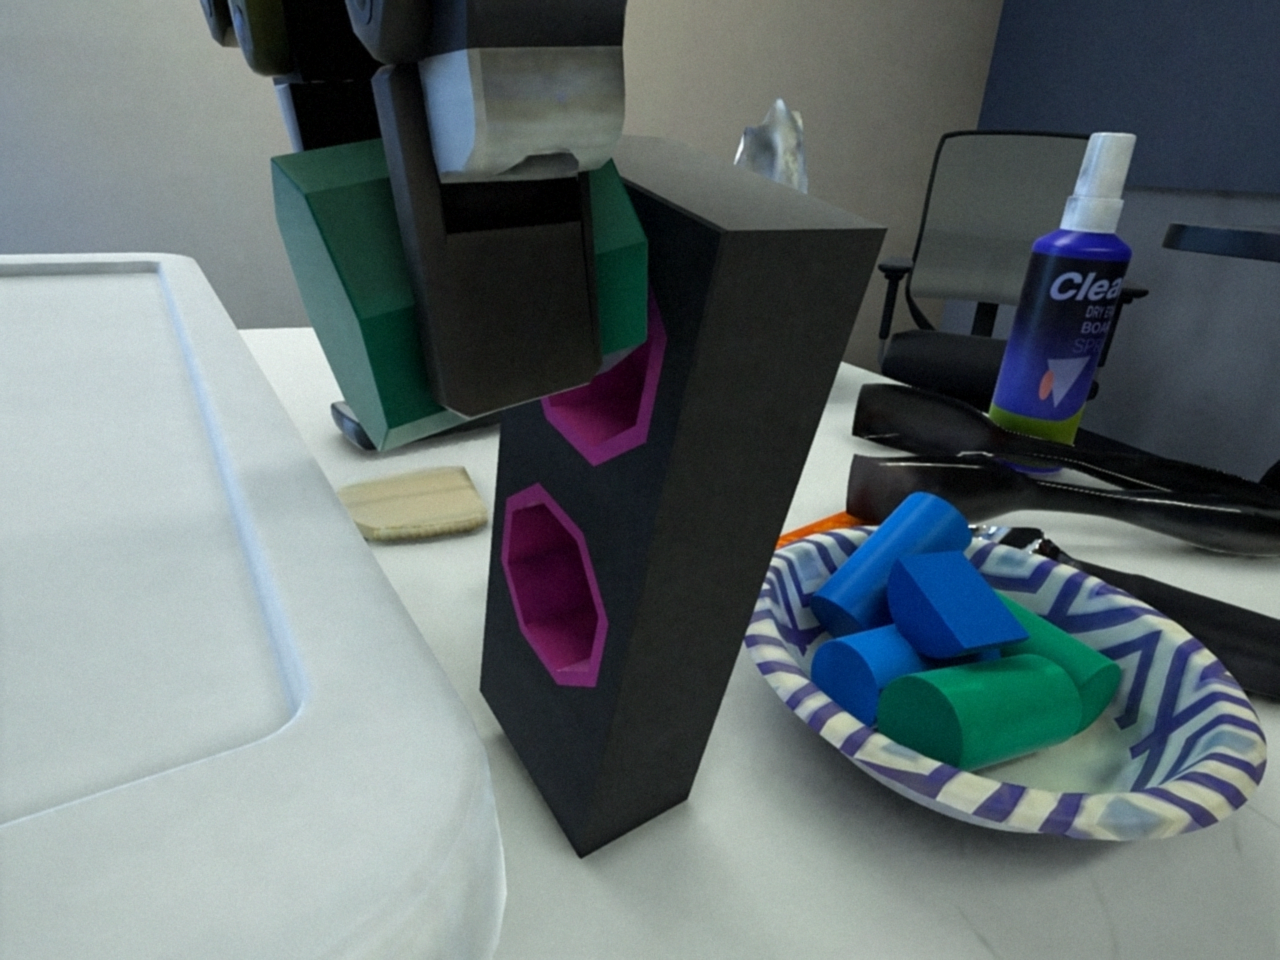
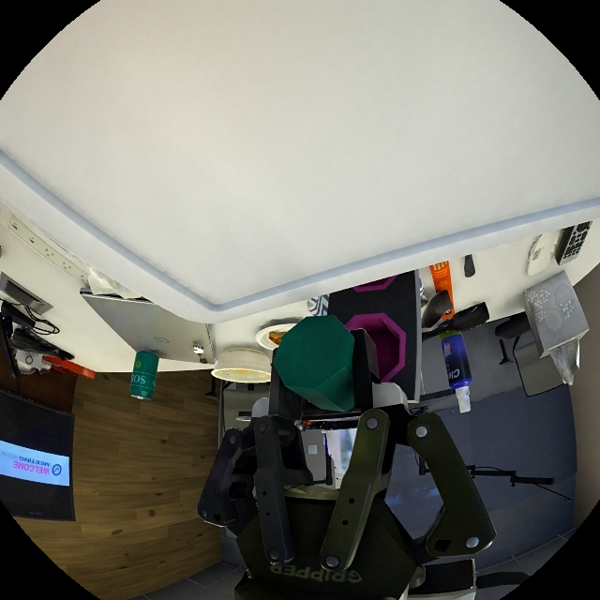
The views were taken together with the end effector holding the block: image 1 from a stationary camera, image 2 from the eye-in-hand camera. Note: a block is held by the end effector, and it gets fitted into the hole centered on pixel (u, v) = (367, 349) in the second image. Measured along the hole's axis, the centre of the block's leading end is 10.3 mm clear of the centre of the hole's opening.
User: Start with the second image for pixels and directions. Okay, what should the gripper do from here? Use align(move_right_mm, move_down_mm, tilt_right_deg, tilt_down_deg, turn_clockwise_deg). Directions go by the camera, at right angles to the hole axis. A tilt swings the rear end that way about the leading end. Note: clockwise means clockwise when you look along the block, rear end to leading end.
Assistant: align(14.8, -18.4, -2, 12, 0)
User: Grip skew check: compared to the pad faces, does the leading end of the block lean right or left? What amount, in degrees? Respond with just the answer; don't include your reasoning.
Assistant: left, 2 degrees
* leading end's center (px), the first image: [581, 247]
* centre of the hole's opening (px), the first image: [583, 334]
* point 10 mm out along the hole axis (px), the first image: [537, 339]
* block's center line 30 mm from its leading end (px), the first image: [398, 297]
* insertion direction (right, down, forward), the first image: [0.81, -0.20, 0.55]
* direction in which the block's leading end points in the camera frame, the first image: [0.83, -0.37, 0.43]
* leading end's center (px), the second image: [340, 379]
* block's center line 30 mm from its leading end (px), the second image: [319, 358]
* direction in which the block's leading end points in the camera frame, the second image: [0.47, 0.60, 0.65]
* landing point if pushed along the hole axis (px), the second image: [346, 382]
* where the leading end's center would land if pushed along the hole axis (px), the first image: [634, 246]
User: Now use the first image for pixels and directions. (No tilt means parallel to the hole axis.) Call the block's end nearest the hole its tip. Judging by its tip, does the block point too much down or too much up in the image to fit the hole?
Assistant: up
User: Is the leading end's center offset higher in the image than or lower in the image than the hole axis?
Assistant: higher
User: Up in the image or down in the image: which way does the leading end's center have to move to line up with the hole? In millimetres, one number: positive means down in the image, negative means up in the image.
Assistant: 14.5
